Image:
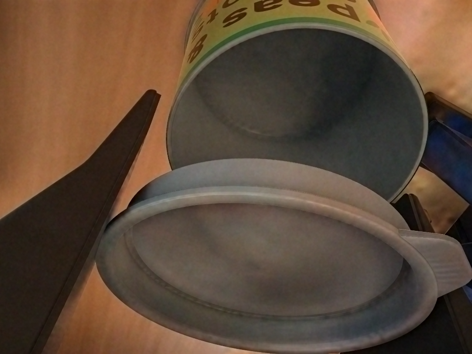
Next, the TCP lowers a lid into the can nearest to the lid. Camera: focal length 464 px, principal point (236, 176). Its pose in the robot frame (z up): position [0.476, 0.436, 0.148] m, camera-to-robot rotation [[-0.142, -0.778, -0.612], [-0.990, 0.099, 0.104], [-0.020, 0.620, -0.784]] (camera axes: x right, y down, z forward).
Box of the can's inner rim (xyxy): [171, 28, 422, 237]
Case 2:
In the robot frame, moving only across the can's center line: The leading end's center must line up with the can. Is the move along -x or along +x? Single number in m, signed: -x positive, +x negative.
-0.0060
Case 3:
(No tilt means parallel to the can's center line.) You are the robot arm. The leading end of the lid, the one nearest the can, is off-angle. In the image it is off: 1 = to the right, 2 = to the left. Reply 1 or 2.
1
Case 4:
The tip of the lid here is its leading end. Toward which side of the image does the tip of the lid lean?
Right
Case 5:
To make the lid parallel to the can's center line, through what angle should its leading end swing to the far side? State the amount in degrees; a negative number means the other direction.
11
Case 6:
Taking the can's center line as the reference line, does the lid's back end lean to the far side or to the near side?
Far side
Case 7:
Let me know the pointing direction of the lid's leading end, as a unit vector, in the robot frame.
[0.19, -0.14, -0.97]
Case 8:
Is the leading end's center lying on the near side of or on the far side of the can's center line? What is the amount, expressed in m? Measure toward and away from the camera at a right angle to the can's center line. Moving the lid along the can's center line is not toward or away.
0.0062 m to the far side
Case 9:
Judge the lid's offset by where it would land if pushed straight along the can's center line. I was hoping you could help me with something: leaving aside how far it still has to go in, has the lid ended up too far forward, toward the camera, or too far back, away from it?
back
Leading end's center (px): (263, 252)
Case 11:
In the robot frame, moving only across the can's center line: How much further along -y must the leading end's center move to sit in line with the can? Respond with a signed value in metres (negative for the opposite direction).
0.0091
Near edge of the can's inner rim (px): (288, 28)
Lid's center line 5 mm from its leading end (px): (261, 273)
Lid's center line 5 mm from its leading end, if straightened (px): (264, 270)
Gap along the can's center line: 0.0270 m
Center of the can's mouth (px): (295, 150)
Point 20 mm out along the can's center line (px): (302, 204)
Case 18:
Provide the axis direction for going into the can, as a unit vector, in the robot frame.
[0.00, 0.00, -1.00]
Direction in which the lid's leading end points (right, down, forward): [0.13, -0.77, 0.63]
